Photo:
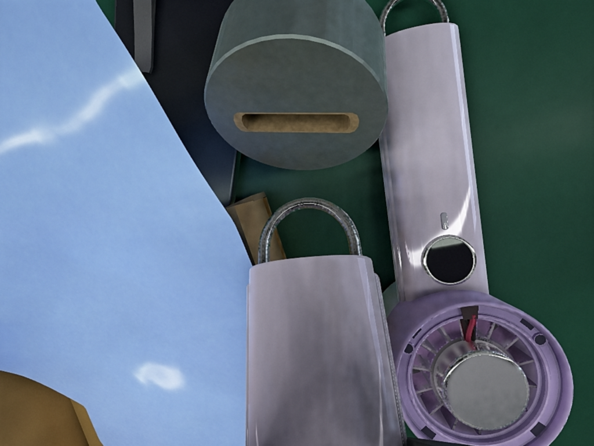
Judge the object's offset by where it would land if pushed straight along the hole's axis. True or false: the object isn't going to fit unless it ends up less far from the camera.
True
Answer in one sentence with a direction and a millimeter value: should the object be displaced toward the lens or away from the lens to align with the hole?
It should be displaced 12.8 mm toward the lens.
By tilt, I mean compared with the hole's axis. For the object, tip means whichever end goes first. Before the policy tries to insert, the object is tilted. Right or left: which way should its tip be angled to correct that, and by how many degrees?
Right, 8.3 degrees
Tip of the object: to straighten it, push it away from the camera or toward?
Toward
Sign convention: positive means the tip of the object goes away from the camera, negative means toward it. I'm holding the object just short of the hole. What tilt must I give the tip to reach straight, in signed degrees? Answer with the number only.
-1.9
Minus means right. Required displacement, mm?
5.2 mm
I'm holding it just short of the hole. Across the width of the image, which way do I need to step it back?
To the left.
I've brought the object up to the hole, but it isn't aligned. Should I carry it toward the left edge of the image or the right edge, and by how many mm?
The left edge, 5.2 mm
